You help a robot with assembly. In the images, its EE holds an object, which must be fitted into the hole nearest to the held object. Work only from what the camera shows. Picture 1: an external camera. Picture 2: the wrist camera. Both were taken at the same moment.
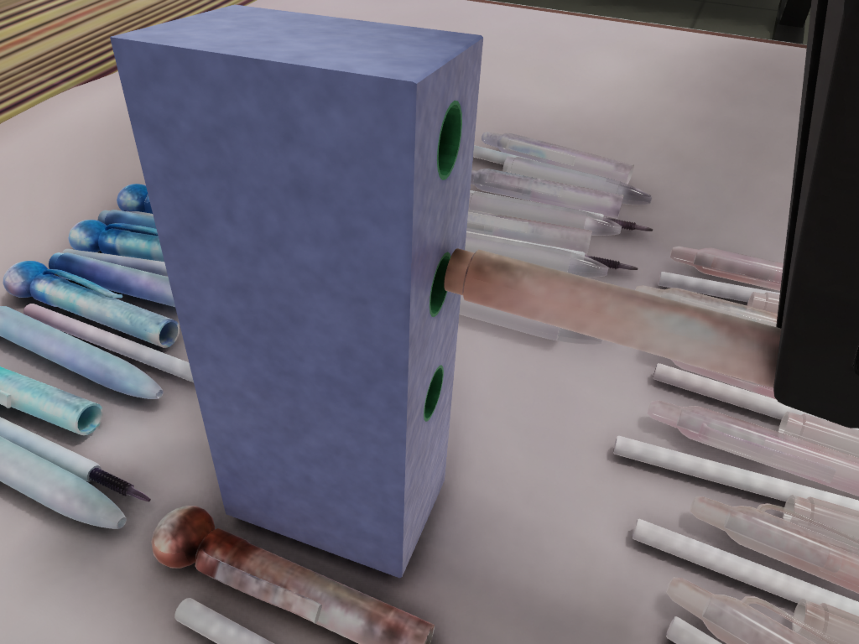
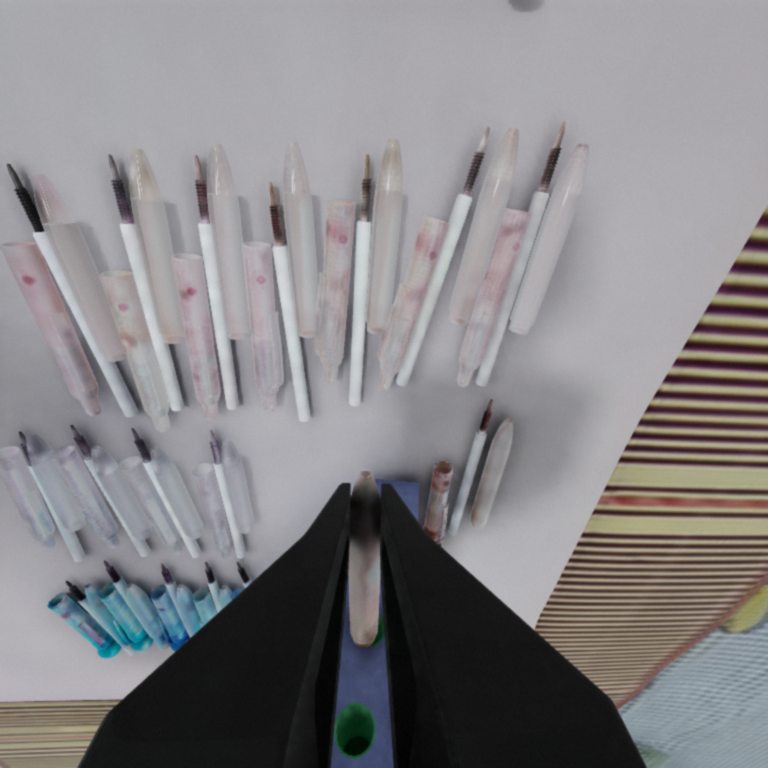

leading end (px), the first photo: [451, 269]
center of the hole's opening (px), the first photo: [440, 284]
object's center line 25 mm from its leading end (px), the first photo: [569, 301]
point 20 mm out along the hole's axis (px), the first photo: [533, 306]
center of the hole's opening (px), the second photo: [368, 628]
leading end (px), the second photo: [364, 634]
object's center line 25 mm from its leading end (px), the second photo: [364, 598]
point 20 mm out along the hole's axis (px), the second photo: [368, 601]
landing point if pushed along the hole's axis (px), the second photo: [364, 636]
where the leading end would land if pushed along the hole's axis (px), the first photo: [443, 267]
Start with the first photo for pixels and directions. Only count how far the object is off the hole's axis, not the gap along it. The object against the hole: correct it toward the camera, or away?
away
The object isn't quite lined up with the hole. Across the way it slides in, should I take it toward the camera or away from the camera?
away
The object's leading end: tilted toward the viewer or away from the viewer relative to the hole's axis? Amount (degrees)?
0°
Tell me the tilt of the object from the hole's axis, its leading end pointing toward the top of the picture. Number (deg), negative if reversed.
+2
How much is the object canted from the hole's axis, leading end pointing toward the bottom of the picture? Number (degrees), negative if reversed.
-2
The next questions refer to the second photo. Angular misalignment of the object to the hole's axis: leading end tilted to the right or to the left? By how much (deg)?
2° left
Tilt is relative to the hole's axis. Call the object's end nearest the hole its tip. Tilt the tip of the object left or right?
Right
